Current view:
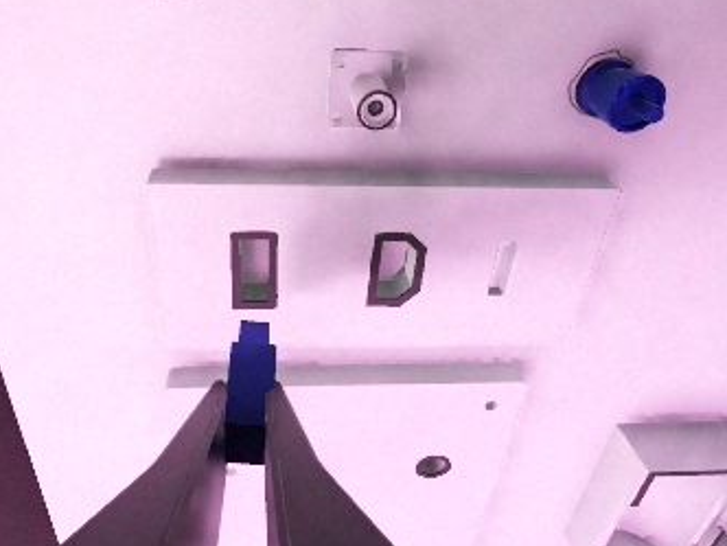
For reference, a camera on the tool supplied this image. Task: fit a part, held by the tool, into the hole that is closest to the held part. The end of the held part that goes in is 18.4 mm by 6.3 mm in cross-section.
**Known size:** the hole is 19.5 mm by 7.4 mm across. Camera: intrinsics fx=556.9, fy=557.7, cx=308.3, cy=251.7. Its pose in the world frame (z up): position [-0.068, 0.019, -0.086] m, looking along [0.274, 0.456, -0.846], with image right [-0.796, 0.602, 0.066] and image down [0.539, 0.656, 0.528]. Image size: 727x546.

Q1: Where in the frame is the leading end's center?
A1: (250, 355)
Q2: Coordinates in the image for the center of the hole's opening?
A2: (254, 271)
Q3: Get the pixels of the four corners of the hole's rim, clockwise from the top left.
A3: (239, 239), (269, 239), (268, 302), (240, 302)
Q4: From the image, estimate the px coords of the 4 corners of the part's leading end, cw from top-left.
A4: (240, 319), (269, 322), (260, 388), (233, 386)
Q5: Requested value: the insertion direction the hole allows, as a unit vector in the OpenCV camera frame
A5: [-0.07, -0.53, 0.85]
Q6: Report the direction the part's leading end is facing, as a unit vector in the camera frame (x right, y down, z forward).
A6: [-0.06, -0.45, 0.89]
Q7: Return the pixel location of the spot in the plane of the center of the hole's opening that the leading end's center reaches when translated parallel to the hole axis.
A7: (252, 290)
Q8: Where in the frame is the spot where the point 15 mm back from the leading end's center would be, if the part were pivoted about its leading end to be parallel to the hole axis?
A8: (249, 406)
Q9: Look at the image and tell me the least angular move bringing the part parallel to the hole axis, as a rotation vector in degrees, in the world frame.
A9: [-5, 3, 0]
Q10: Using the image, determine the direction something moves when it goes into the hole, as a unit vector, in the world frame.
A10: [0.00, 0.00, -1.00]
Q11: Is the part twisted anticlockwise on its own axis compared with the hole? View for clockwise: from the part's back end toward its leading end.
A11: No
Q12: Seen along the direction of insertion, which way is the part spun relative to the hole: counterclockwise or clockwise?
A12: It's spun clockwise.
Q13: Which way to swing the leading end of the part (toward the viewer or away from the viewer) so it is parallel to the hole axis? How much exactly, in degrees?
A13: 5° toward
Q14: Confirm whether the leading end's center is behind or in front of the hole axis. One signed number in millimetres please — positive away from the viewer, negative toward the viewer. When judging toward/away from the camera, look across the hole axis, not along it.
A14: 5.9
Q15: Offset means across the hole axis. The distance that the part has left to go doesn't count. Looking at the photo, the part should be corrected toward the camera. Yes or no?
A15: Yes
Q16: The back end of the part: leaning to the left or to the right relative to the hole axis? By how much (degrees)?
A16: 1° left
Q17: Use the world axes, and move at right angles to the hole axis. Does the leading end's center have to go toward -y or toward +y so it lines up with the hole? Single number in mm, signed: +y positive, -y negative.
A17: -4.3
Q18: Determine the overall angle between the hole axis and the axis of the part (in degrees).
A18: 5
